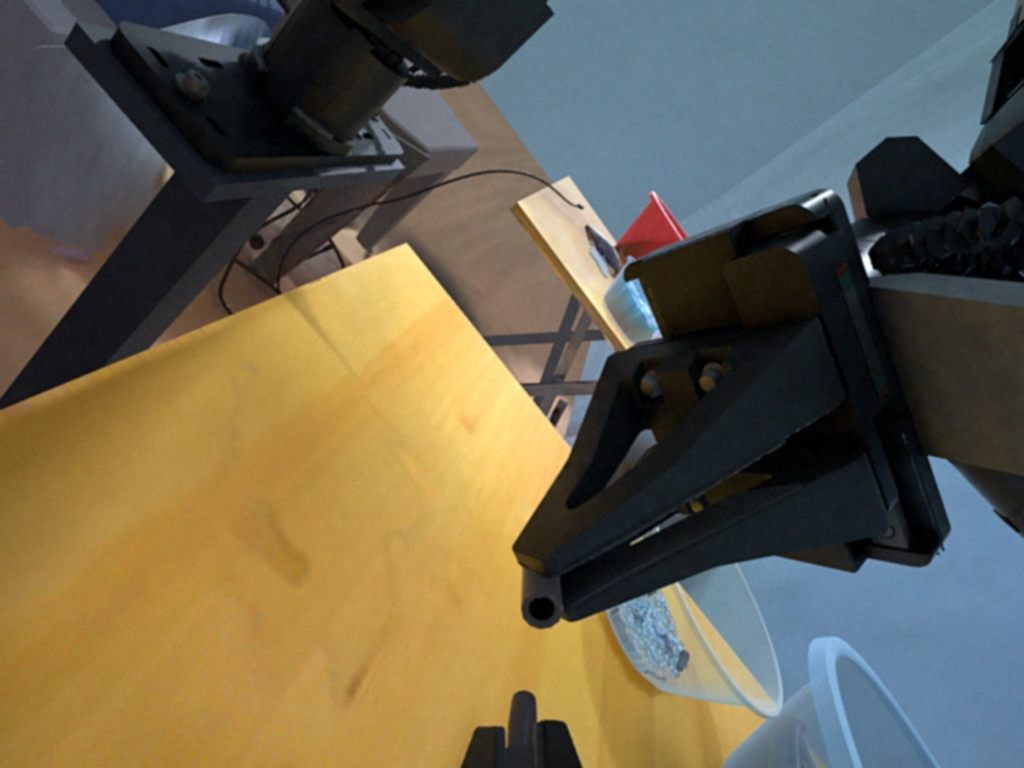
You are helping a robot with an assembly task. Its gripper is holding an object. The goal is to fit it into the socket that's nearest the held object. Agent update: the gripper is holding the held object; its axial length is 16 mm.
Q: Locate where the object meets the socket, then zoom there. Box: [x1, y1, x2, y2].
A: [400, 508, 660, 768]
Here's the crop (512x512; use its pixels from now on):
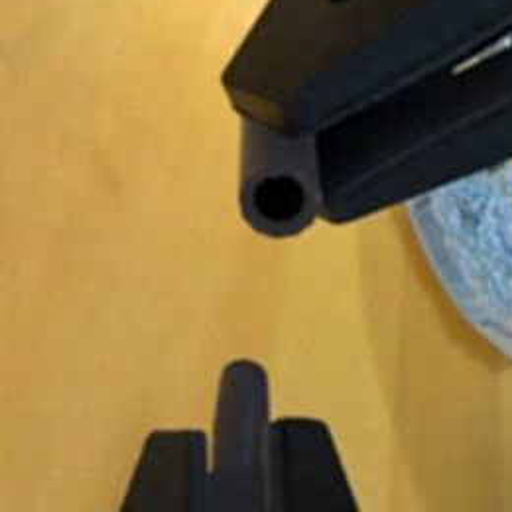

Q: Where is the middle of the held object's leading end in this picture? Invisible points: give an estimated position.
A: (244, 380)

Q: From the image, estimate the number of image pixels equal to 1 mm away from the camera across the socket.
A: 8.7

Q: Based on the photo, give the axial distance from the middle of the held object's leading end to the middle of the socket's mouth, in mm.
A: 15 mm

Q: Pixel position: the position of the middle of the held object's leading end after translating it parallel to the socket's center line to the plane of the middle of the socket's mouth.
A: (248, 276)

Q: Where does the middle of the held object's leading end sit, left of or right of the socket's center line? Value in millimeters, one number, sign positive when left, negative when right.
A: 3

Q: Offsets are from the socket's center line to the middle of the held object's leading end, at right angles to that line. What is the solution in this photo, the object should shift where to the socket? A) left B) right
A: B

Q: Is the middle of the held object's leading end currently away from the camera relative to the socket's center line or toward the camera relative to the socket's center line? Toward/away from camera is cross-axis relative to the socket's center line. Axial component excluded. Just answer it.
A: Away

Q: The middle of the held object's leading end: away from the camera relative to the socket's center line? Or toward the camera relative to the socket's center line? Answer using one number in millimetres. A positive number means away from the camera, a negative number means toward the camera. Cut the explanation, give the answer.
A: 9

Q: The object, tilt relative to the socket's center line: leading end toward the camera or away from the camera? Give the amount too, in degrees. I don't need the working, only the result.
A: 0°
